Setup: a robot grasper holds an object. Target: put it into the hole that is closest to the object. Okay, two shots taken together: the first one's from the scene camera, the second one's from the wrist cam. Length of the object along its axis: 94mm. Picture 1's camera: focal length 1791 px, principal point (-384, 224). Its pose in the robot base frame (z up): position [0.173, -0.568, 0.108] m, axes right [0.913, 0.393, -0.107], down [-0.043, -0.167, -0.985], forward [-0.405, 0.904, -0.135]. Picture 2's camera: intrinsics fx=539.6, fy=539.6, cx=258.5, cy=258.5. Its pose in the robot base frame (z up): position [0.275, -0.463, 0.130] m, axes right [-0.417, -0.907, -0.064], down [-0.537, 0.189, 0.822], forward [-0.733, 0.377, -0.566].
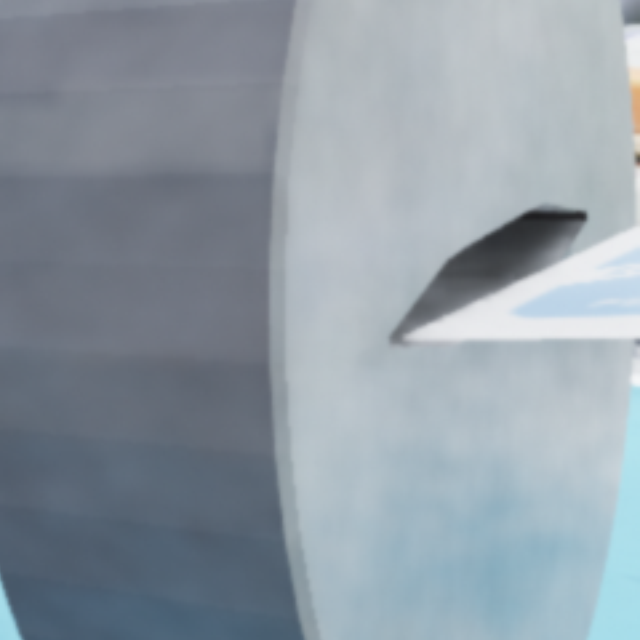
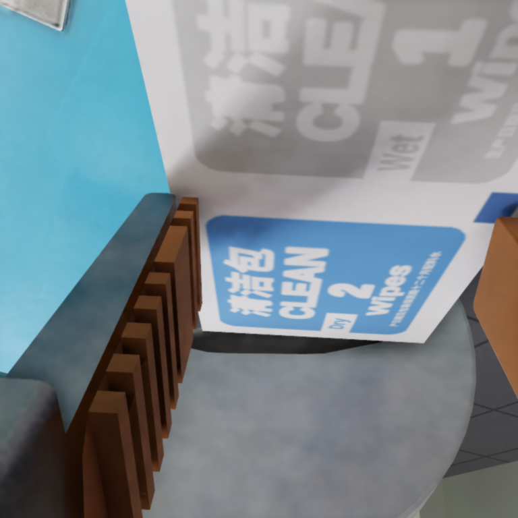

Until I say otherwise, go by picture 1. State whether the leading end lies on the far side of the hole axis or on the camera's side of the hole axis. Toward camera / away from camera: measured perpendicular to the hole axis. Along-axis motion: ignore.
Camera's side

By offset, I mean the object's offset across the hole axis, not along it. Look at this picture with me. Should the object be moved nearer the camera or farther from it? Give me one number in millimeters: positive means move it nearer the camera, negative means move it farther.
-10 mm

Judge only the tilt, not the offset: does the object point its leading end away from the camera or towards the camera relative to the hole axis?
Away

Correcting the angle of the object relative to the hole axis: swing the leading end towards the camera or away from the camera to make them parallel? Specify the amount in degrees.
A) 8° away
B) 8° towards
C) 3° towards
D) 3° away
B
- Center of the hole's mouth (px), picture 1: (501, 270)
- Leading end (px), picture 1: (547, 269)
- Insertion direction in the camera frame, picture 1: [-0.74, -0.01, 0.67]
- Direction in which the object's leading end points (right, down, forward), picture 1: [-0.65, 0.06, 0.76]
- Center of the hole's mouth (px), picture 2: (266, 339)
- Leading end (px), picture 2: (312, 336)
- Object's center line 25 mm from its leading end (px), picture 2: (326, 280)
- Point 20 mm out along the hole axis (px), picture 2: (255, 291)
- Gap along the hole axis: 6 mm
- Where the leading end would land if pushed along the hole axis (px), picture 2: (313, 349)
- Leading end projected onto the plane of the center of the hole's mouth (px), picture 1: (457, 267)
